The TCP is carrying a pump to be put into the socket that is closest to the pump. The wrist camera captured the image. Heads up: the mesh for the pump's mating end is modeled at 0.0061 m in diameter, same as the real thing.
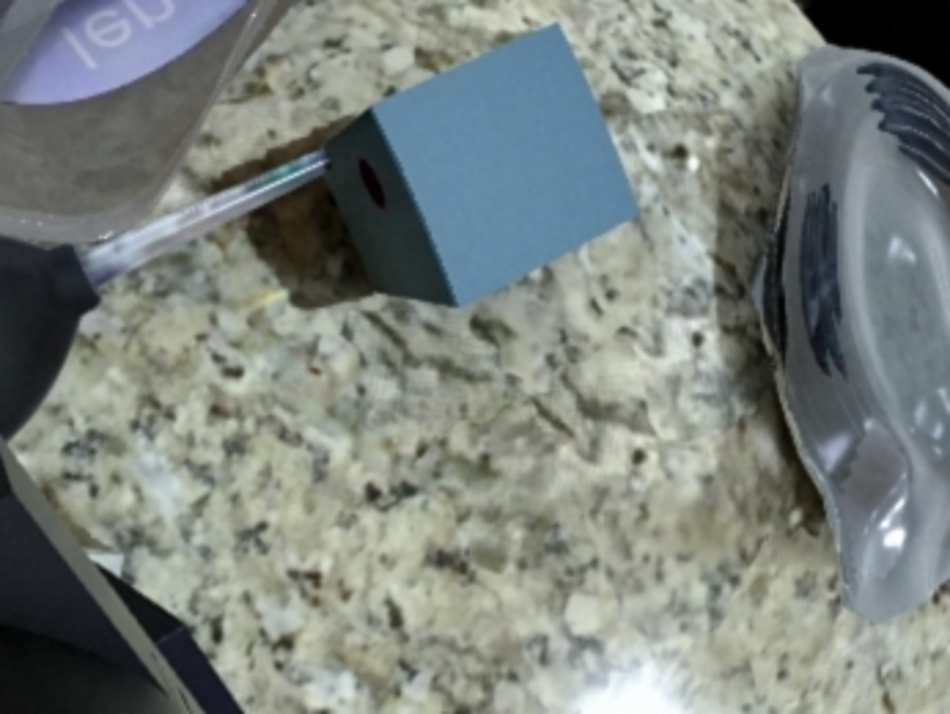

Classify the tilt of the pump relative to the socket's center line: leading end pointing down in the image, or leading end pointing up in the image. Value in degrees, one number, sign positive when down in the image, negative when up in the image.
0

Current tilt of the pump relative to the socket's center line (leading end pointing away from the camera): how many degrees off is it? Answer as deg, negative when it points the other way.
1

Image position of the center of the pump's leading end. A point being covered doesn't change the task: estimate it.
[330, 157]

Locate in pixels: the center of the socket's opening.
[371, 183]

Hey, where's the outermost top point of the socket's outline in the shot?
[360, 158]

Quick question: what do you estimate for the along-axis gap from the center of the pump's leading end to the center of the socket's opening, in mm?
5 mm

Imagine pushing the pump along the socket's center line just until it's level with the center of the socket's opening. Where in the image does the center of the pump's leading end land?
[350, 148]

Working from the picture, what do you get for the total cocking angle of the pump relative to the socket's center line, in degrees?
1°
